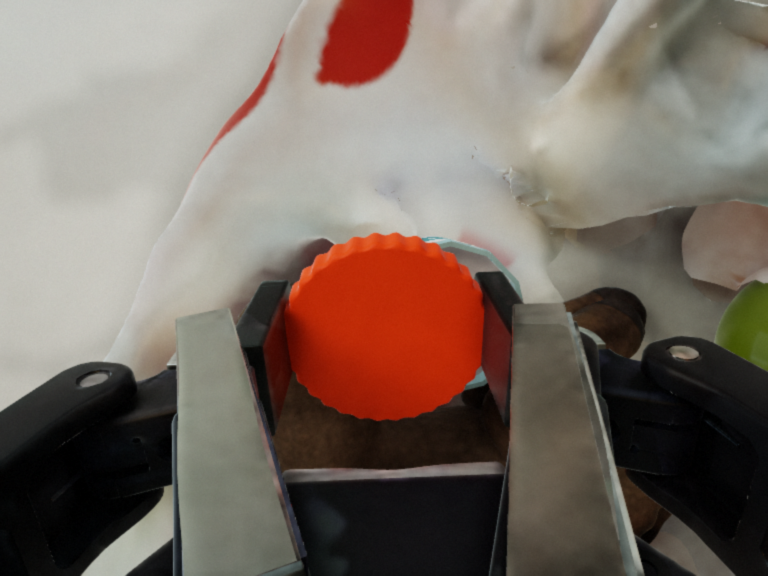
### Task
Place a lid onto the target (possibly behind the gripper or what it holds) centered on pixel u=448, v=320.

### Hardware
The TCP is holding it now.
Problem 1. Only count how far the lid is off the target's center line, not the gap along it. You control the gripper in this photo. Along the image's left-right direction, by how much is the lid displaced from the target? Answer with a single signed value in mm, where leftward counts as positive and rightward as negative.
+16.7 mm
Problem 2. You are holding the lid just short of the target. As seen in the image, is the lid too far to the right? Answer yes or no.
No
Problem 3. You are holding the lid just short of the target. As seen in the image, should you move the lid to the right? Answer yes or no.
Yes
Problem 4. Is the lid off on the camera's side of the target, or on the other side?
the camera's side
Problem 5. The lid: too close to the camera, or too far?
Too close
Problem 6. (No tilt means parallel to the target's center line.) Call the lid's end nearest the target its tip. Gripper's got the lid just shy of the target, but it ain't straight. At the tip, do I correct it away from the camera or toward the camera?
Away
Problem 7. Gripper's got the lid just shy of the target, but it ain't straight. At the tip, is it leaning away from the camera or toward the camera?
Toward
